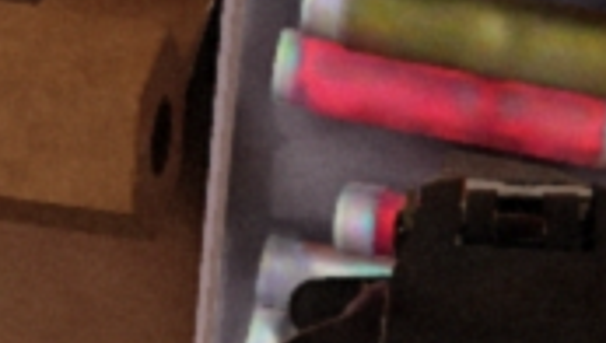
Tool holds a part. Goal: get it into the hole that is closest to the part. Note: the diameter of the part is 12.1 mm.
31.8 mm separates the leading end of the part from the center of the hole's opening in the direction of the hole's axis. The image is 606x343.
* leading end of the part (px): (344, 218)
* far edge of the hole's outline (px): (170, 138)
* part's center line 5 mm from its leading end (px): (373, 222)
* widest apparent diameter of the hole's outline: 82 px
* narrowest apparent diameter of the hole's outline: 19 px
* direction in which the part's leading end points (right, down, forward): [-0.97, -0.13, 0.20]
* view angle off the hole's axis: 77°
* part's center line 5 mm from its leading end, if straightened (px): (374, 222)
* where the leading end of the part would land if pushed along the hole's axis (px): (154, 192)

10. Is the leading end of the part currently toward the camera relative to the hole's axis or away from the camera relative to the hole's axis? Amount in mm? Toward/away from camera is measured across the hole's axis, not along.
Unclear from this view: probably between 2.0 mm toward and 9.0 mm away. I'd look again from closer, or from another side.

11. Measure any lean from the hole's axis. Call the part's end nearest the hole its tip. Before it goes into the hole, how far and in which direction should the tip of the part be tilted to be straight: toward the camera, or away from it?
11° toward the camera

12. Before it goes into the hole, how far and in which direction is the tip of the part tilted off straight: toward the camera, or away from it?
11° away from the camera
